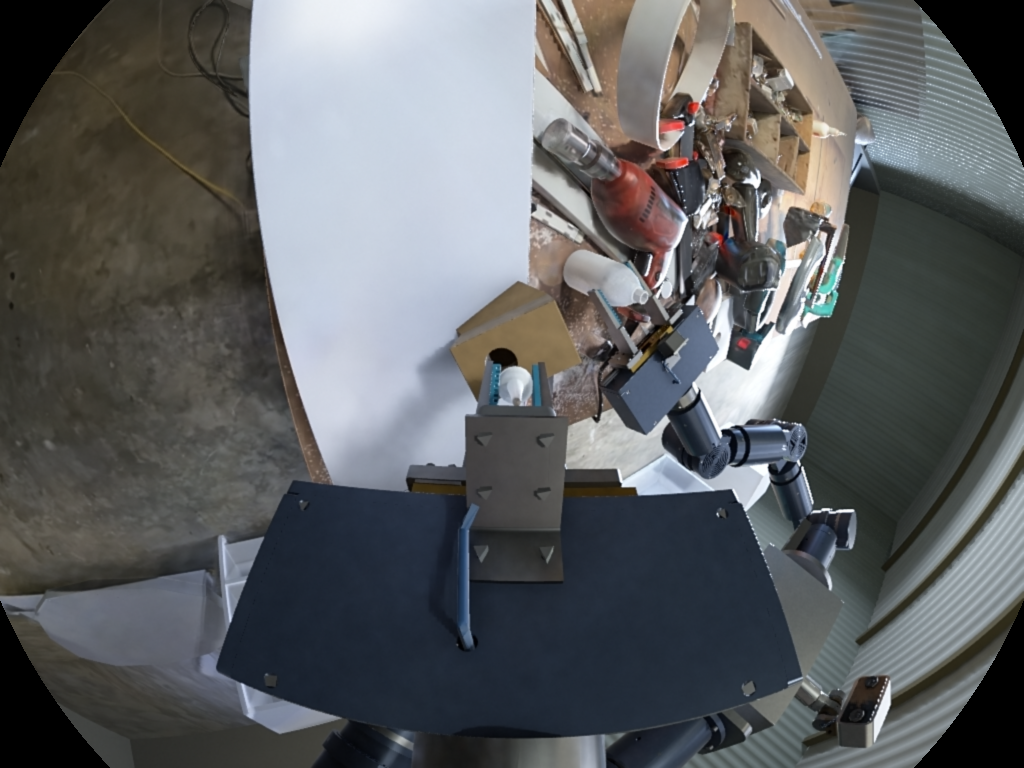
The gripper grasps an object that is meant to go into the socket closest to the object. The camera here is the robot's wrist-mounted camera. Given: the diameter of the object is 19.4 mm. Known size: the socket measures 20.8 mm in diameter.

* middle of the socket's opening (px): [501, 363]
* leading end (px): [514, 383]
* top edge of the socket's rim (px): [501, 347]
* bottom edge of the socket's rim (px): [501, 379]
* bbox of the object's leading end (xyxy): [497, 366, 532, 401]
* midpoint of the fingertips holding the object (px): [515, 375]
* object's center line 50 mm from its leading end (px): [516, 395]
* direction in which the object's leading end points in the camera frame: [0.00, -0.10, 1.00]

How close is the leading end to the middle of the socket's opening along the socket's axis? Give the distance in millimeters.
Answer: Hard to tell from nearly end-on: probably 26 to 51 mm. A look from the side would settle it.
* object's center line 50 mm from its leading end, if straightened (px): [514, 418]
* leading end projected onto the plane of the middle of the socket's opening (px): [515, 368]

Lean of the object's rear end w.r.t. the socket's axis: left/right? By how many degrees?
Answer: right, 1°

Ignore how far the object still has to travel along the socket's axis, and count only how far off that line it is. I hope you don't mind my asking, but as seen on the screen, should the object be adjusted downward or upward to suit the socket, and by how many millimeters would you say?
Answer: Upward, 3.1 mm

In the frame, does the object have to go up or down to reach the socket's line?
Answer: It has to go up in the frame.

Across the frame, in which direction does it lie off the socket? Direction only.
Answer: right

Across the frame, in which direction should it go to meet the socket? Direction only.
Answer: left

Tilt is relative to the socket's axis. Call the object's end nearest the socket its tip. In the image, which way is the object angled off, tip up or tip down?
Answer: Tip down

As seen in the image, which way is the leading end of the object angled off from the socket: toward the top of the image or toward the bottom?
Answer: bottom
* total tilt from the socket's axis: 12°
